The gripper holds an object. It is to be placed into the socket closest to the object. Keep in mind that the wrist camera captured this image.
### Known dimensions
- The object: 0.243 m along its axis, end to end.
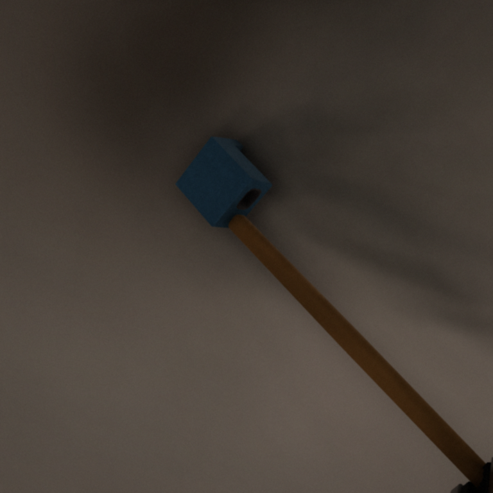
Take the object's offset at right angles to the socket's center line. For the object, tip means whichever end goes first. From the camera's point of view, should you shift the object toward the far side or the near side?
The near side

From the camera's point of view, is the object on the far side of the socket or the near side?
The far side

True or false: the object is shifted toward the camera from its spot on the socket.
False

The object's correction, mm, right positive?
9.2 mm

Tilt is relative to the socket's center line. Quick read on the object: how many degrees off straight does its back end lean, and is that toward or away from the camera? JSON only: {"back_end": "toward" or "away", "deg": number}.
{"back_end": "toward", "deg": 5}

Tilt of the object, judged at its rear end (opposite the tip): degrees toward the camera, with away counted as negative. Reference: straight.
5°

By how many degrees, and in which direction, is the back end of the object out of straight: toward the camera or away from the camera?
5°, toward the camera

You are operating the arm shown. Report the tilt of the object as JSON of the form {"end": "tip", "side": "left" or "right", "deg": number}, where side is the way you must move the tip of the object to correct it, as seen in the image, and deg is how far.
{"end": "tip", "side": "right", "deg": 2}
